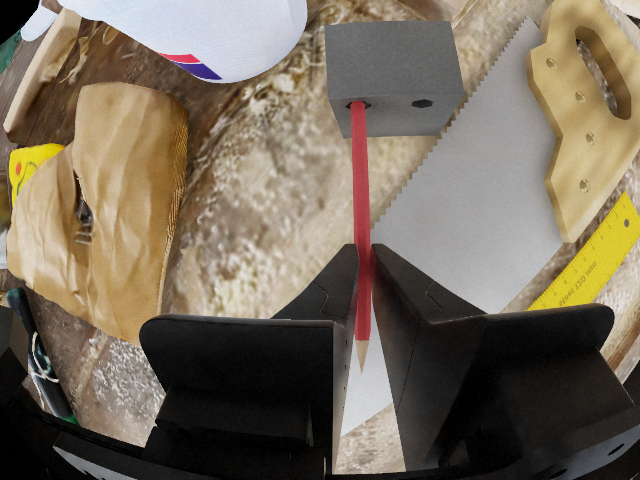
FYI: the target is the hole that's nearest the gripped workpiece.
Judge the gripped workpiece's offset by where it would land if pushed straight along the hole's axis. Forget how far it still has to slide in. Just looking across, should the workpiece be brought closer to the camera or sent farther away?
farther away
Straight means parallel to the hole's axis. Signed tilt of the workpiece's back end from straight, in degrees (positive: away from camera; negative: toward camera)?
-11°
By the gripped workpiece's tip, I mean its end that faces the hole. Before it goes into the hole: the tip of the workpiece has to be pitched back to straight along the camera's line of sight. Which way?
Toward the lens
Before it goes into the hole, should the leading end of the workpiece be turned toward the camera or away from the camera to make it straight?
toward
